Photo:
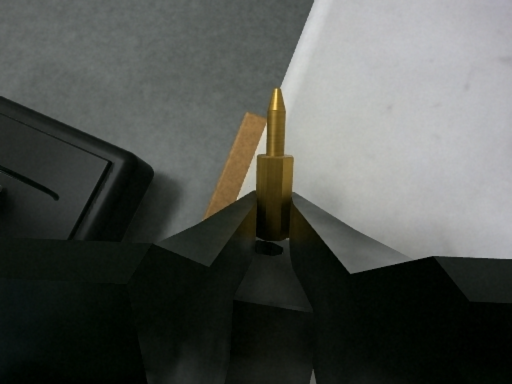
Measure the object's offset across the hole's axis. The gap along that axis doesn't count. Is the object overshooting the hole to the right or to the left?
right

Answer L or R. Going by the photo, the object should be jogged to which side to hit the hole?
L

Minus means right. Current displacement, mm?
-1.6 mm

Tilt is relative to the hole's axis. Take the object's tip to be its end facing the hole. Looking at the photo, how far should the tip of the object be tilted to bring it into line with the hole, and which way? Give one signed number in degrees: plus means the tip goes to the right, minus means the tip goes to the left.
-7°

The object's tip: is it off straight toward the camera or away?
Away, by 3°.

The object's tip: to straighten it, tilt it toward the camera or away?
Toward, by 3°.
